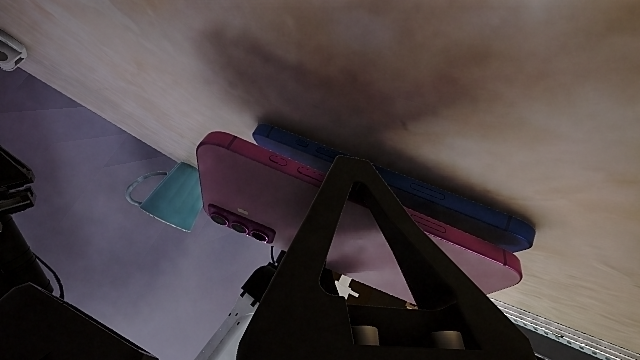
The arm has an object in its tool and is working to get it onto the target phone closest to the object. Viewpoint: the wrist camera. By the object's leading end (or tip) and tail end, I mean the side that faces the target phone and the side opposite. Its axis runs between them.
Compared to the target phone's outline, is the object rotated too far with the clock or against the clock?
with
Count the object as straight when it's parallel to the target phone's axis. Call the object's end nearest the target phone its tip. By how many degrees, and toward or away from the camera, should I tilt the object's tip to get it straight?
22 degrees, toward the camera.
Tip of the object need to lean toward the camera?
Yes
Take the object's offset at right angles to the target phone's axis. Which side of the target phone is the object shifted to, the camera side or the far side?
The camera side, 18.1 mm.
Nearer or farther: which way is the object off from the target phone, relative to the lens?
Nearer
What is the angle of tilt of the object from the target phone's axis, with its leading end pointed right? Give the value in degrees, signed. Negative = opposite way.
-8
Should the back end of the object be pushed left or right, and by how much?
Left, 8°
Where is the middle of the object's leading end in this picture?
[343, 229]
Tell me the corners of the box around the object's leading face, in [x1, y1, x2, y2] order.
[203, 120, 535, 300]
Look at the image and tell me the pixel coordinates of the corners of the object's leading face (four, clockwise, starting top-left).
[203, 120], [535, 260], [435, 300], [211, 207]
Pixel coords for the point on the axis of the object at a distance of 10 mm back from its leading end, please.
[338, 246]
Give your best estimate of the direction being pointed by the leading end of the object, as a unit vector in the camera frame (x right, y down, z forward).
[0.29, -0.73, 0.62]
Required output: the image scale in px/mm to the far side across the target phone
0.5
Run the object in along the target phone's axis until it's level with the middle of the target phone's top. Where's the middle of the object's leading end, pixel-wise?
[363, 187]
